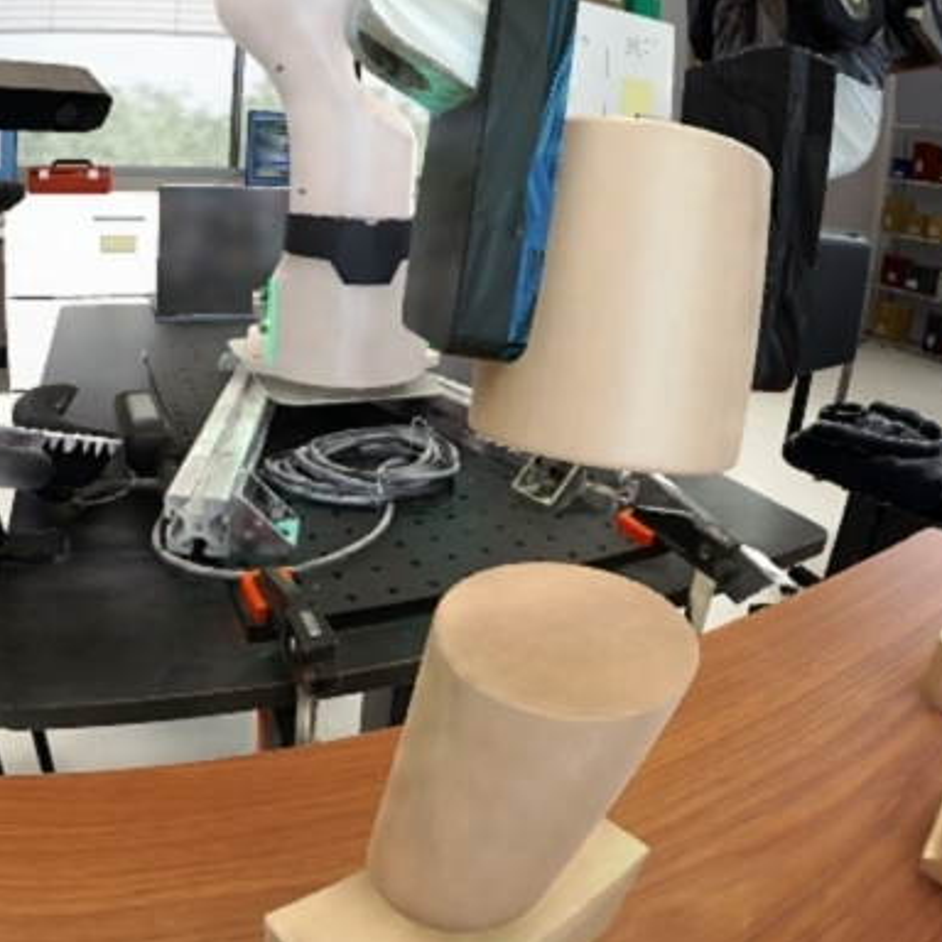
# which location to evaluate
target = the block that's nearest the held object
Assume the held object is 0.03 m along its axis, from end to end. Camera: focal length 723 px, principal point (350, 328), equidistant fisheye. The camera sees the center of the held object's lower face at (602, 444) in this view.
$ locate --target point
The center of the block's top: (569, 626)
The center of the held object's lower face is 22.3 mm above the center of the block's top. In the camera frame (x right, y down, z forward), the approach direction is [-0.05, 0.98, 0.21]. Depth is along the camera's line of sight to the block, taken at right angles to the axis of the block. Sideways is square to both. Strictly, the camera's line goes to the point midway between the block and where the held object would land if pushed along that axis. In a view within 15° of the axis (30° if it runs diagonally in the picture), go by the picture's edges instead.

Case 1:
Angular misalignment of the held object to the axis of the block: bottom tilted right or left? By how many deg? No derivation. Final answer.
0°
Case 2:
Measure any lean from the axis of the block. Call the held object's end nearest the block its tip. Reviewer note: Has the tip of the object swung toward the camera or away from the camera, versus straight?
The tip has swung 11° toward the camera.
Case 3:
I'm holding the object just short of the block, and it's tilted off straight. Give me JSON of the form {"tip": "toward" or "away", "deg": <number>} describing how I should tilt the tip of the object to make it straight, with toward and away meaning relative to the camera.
{"tip": "away", "deg": 11}
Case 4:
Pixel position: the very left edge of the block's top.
(437, 599)
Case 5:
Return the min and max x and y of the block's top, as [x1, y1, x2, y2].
[433, 559, 701, 716]
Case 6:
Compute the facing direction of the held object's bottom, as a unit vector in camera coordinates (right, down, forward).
[-0.12, 0.99, 0.04]
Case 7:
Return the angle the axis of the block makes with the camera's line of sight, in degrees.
56°
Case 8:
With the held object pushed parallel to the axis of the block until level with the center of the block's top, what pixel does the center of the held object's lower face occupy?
(567, 623)
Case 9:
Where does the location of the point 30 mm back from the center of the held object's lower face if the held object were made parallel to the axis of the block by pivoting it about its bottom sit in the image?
(637, 147)
